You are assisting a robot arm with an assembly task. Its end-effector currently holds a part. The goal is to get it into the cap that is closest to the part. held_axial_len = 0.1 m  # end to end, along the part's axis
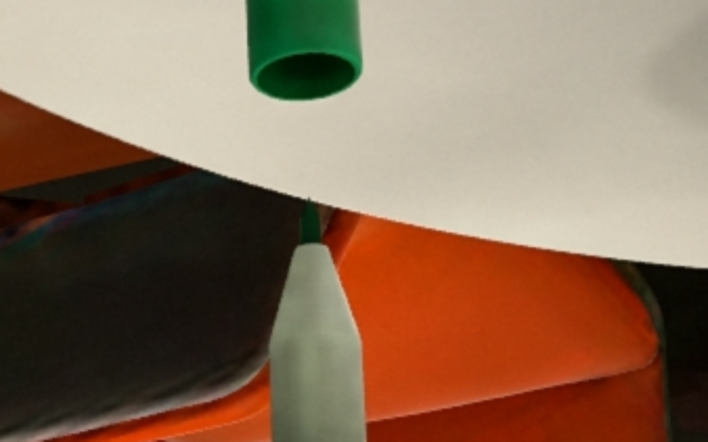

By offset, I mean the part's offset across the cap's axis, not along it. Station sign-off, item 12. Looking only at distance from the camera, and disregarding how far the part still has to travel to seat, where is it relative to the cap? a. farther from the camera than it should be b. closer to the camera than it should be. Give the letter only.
b
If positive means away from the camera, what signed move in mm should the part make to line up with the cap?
+1.9 mm
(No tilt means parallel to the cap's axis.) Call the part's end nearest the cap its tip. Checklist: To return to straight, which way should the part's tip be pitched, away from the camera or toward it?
The tip should be pitched 5.5° away from the camera.
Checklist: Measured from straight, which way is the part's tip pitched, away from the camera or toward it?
The tip is pitched 5.5° toward the camera.
